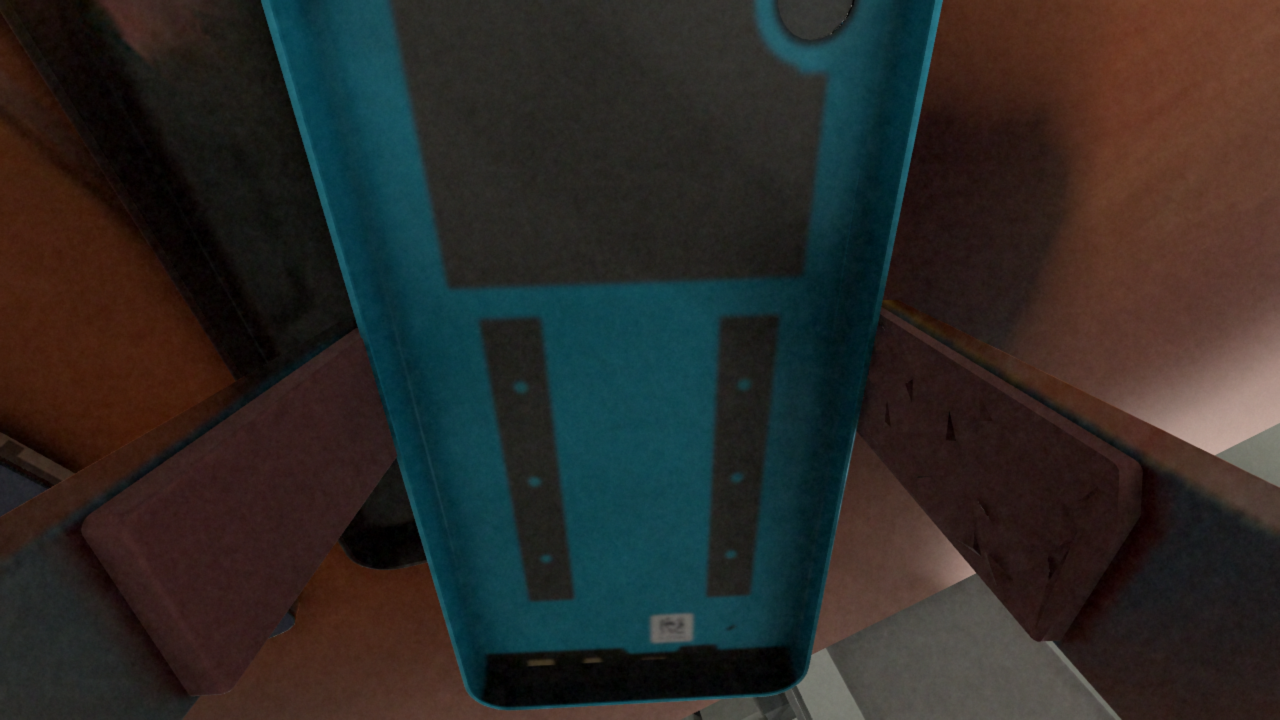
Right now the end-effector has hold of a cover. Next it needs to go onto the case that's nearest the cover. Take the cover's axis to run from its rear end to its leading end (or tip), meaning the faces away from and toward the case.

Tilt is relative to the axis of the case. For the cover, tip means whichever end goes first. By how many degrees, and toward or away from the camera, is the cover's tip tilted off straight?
12 degrees, away from the camera.

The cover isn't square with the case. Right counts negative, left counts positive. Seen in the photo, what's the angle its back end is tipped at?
13°

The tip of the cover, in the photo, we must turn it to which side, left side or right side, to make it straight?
left

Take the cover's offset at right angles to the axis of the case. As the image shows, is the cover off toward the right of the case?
Yes

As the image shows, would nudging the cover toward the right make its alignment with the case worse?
Yes

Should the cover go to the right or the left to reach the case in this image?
The left
